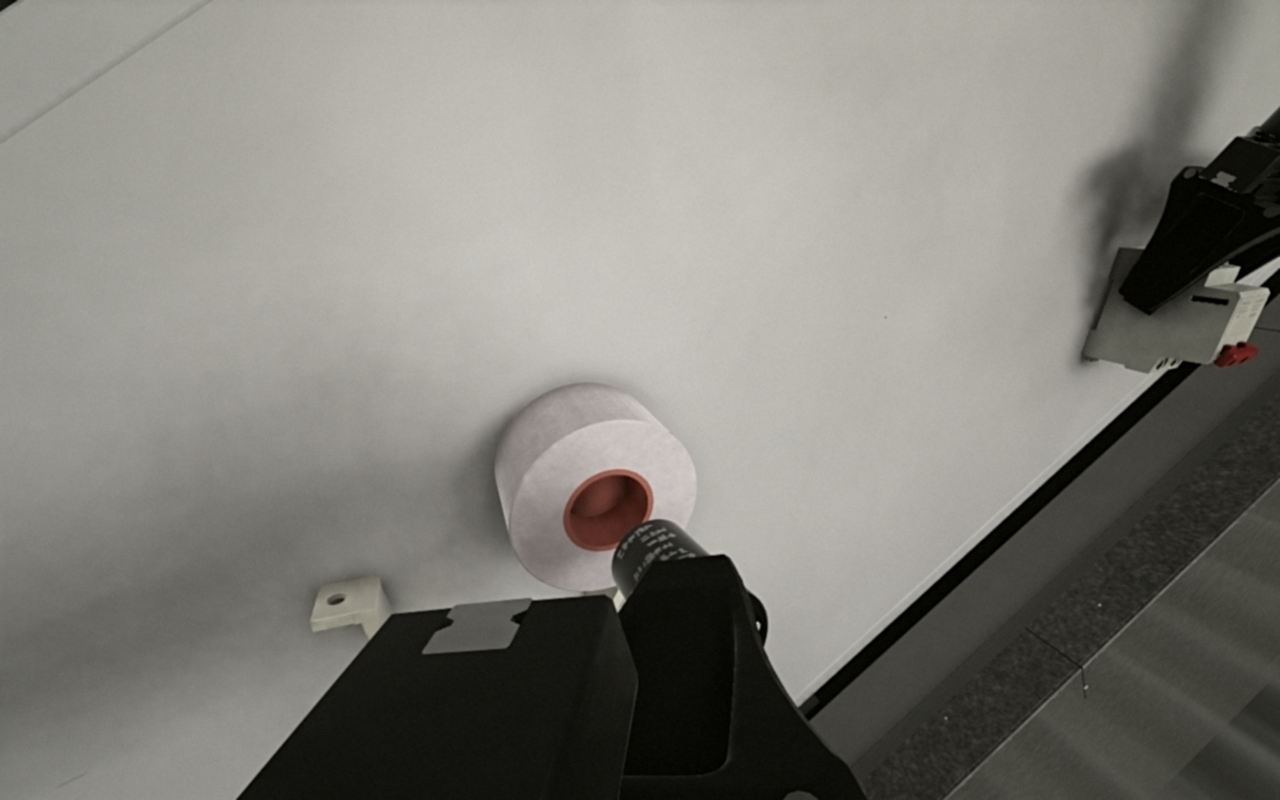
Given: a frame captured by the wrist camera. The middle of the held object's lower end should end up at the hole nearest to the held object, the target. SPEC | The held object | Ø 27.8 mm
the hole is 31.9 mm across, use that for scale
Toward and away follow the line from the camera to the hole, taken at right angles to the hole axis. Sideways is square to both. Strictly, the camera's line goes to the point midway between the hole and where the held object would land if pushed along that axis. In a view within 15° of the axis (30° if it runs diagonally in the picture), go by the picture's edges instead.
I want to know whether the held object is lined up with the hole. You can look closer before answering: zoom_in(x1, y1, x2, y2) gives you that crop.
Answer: zoom_in(520, 400, 740, 620)
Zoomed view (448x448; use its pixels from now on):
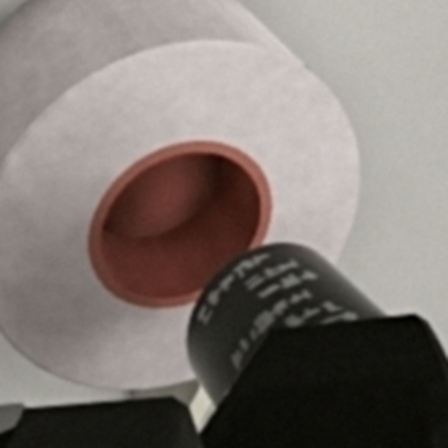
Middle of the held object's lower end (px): (264, 320)
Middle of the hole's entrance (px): (183, 226)
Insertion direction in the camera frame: [-0.37, -0.35, 0.86]
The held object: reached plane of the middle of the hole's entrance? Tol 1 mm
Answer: No
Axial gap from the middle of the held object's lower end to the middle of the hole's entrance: 31.8 mm
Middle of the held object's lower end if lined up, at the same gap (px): (246, 335)
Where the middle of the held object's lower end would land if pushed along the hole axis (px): (198, 213)
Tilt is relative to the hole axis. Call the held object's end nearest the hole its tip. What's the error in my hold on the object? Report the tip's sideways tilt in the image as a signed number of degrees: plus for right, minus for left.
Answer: -5.3°
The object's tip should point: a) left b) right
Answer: b
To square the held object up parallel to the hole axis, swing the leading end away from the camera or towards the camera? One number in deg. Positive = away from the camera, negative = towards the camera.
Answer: -7.8
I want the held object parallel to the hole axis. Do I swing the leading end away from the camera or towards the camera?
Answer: Towards
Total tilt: 9.4°
